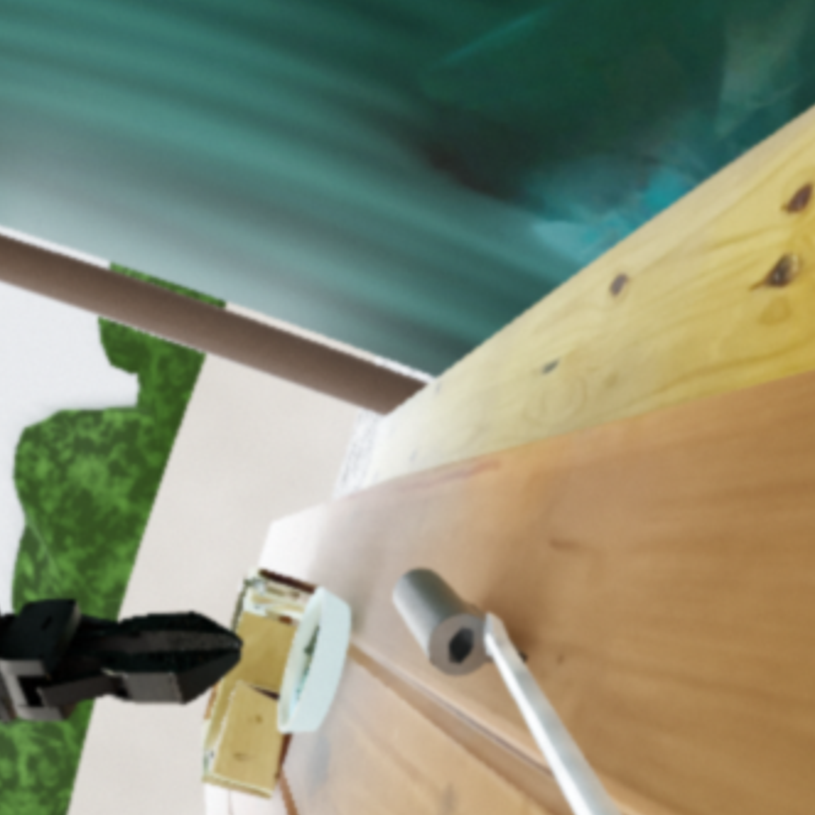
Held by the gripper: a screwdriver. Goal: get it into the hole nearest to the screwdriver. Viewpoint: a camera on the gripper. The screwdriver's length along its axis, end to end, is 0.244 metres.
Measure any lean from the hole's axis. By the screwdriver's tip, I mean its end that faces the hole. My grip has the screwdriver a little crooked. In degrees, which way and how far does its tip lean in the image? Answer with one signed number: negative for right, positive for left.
-9°

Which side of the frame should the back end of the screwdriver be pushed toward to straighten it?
Right

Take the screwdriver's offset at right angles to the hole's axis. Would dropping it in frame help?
Yes

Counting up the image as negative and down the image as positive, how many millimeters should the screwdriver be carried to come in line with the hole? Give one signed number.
+6 mm

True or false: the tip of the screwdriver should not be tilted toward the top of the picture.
False

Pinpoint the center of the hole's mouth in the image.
[460, 645]

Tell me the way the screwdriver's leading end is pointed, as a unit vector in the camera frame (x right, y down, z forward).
[-0.04, -0.04, 1.00]

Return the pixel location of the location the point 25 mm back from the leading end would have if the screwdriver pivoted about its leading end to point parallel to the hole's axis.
[516, 654]

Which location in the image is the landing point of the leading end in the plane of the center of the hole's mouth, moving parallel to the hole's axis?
[486, 624]
